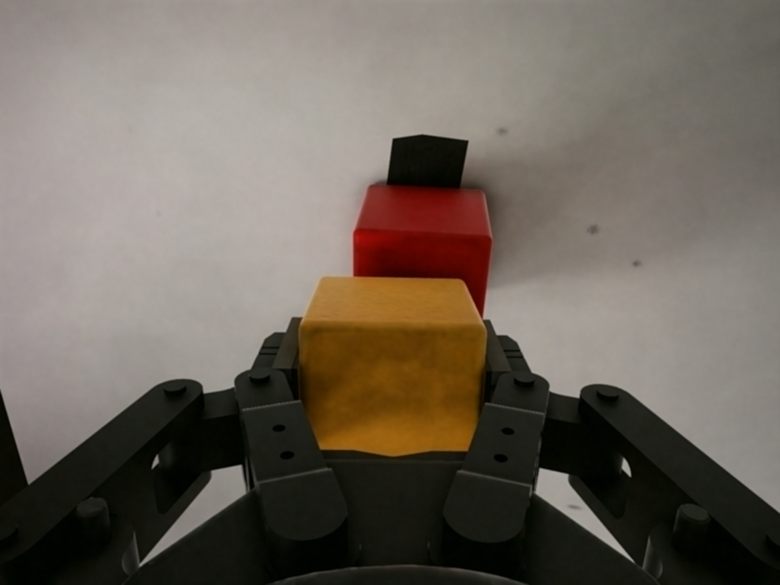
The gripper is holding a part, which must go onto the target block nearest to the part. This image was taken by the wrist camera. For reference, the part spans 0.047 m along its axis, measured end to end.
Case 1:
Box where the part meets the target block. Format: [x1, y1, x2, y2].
[220, 200, 590, 570]
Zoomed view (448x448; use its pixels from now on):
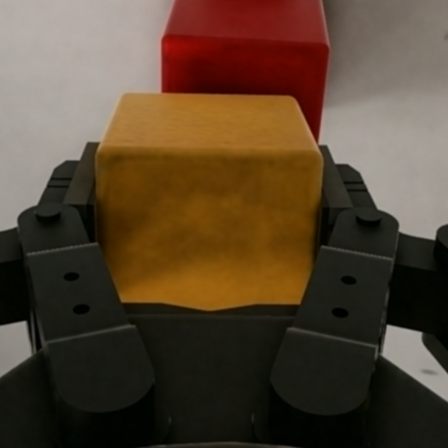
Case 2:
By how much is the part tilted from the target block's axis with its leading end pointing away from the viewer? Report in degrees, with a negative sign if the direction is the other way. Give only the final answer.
+14
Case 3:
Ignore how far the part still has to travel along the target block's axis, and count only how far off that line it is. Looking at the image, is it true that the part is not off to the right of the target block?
Yes
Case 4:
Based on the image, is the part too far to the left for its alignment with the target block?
Yes
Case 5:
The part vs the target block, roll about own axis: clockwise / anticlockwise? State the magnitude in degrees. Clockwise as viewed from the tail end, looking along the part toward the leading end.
anticlockwise, 1°
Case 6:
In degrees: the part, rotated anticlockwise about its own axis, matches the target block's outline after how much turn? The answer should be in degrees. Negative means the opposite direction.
-1
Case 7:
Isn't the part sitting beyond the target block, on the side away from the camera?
Yes
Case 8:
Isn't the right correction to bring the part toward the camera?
Yes
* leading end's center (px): (206, 175)
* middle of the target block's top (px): (240, 117)
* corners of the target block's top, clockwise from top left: (160, 38), (330, 47), (313, 188), (161, 178)
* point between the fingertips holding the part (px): (206, 184)
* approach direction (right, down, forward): [0.08, -0.50, 0.86]
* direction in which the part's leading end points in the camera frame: [0.00, -0.28, 0.96]
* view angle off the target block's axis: 30°
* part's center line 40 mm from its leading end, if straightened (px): (192, 276)
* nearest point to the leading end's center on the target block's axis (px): (238, 149)
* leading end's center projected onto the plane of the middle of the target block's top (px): (210, 141)
